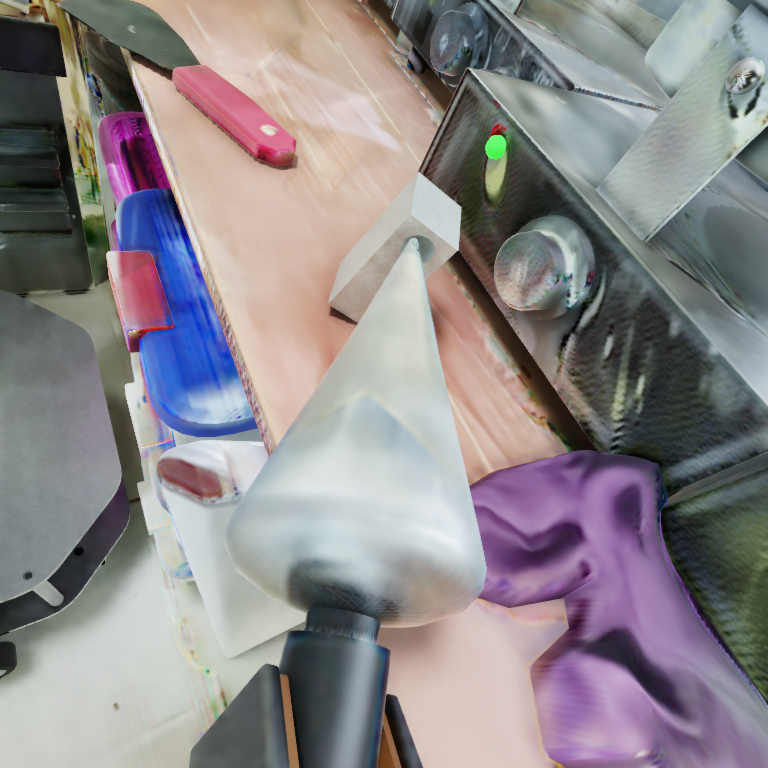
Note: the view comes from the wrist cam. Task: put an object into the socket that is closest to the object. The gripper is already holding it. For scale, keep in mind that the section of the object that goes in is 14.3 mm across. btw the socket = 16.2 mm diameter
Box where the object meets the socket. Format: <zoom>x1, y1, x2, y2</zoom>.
<zoom>300, 180, 480, 360</zoom>
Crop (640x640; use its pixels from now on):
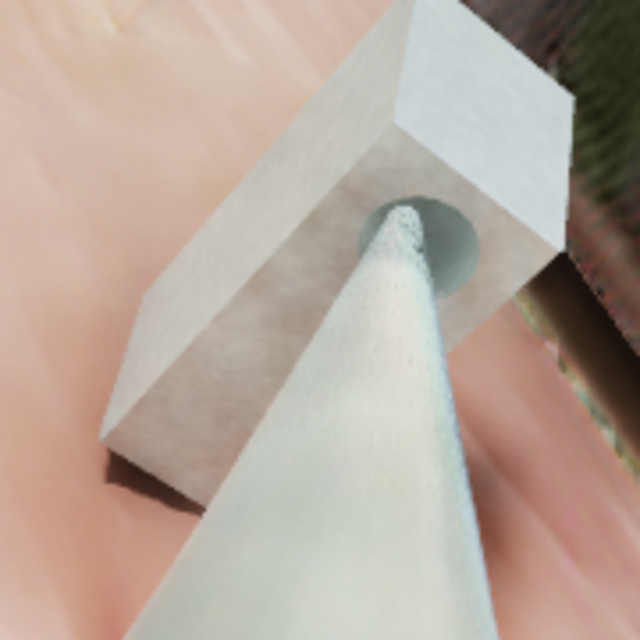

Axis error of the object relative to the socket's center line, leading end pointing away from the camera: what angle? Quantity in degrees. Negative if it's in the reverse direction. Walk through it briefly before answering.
If it were straight, the object would be seen about 34° from end-on
It's seen about 35° from end-on
Its rear end leans 35 - 34 = 1° away from the camera, so its leading end points toward the camera
Answer: -1

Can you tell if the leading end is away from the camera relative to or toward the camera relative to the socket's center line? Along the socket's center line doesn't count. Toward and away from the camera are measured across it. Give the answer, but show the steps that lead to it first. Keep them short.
Leading end at [405, 210], socket at [418, 250]
Gap along the axis ≈ 6.2 mm
Pushed straight in, it lands at [410, 182]
Its miss has a component of 66.1 px toward the camera
Scale that way ≈ 6.65 px/mm
Offset = 66.1 / 6.65 = 9.9 mm
Answer: Toward
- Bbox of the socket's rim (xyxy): [357, 197, 479, 300]
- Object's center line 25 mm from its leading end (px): [382, 337]
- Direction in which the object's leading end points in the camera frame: [0.15, -0.78, 0.60]
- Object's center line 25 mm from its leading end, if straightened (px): [384, 337]
